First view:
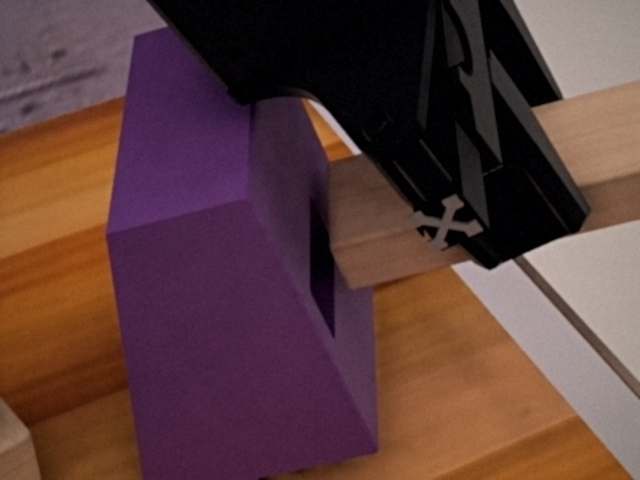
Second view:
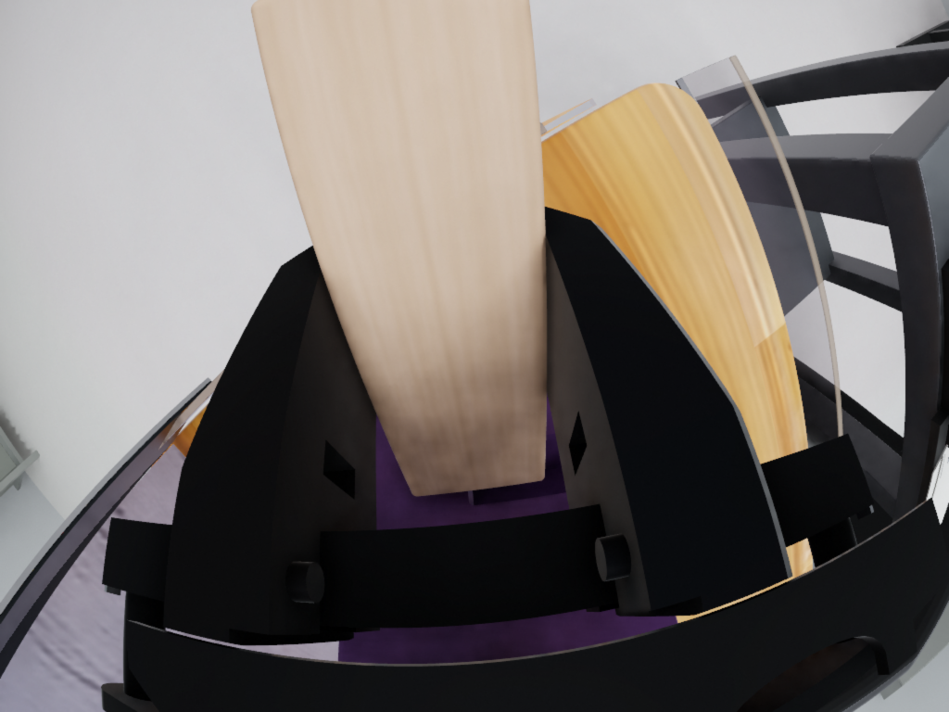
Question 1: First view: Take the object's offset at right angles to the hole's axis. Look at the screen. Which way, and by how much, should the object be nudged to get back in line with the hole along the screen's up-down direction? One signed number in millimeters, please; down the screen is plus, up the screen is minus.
+8 mm
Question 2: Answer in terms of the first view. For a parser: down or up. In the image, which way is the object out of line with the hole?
up
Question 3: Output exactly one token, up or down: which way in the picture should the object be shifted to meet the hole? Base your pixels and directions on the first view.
down
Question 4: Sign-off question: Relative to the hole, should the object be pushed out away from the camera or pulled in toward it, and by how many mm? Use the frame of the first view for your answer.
In toward the camera, 10 mm
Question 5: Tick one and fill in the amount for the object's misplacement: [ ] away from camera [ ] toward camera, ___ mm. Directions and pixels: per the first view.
Away from camera, 10 mm
